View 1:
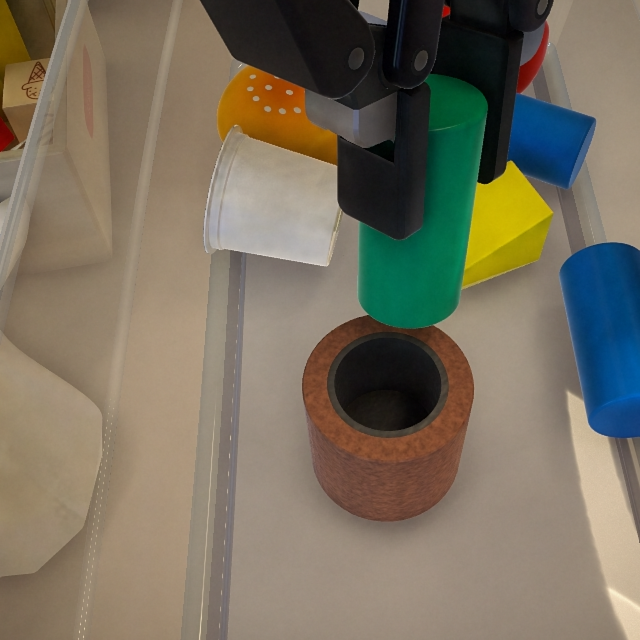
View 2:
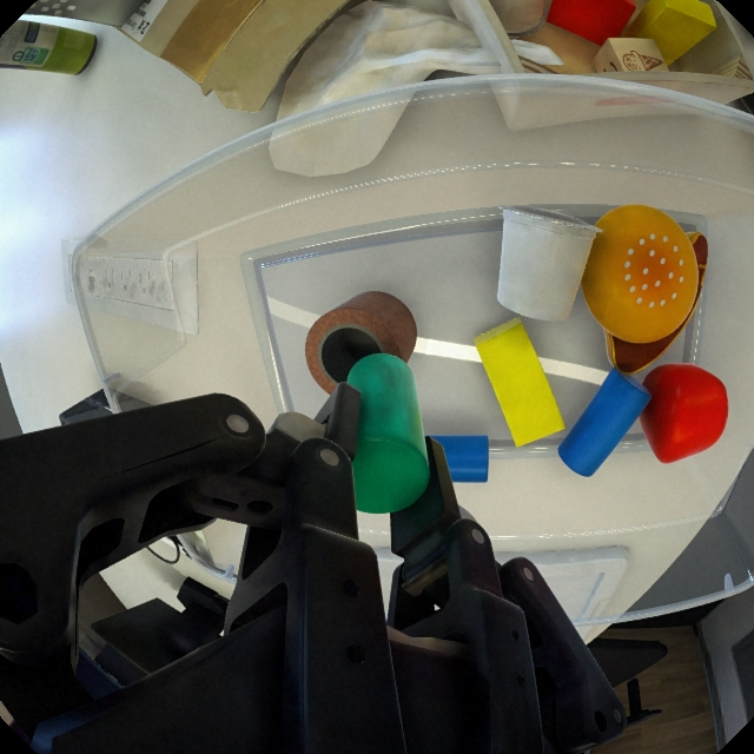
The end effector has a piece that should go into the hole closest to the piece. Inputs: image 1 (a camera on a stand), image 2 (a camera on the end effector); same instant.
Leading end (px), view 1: (408, 296)
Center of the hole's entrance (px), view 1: (387, 382)
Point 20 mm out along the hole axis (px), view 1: (388, 344)
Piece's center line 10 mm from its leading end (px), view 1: (410, 267)
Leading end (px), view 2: (381, 384)
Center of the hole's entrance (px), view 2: (351, 358)
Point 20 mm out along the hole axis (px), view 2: (336, 375)
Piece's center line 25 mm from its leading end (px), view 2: (381, 414)
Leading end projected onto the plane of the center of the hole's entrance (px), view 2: (390, 369)
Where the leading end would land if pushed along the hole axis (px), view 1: (406, 328)

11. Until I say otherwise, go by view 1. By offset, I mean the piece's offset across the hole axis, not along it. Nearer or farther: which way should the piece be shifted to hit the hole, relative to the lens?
Nearer

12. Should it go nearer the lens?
Yes

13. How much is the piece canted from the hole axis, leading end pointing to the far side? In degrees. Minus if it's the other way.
-14.1

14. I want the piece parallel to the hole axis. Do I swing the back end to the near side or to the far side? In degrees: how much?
14.1° to the near side

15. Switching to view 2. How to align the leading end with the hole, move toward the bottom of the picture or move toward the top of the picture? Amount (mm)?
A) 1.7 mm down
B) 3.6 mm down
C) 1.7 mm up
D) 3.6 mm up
D

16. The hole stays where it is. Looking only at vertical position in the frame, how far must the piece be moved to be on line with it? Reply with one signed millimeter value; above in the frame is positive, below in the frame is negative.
+3.6 mm
